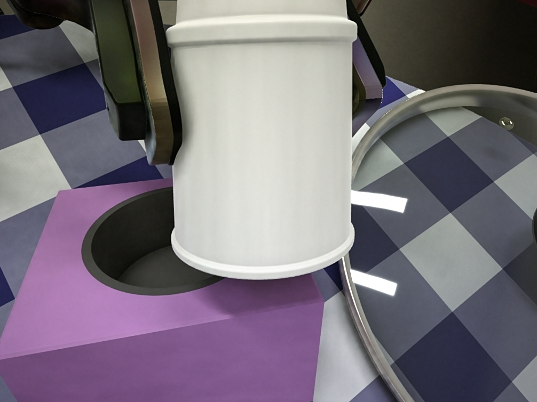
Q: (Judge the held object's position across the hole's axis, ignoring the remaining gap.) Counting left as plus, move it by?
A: 25 mm
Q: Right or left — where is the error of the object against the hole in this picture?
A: Right
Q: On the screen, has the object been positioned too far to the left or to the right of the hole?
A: It has been positioned too far to the right.
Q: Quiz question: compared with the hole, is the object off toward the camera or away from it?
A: Toward it
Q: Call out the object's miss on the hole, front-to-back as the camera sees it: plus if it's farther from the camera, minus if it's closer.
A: -26 mm
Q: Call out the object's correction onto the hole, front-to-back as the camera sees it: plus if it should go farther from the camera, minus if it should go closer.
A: +26 mm
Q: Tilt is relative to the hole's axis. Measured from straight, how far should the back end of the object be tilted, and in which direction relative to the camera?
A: 14°, toward the camera
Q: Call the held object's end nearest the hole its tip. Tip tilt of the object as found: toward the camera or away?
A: As found, the tip is tilted 14° toward the camera.
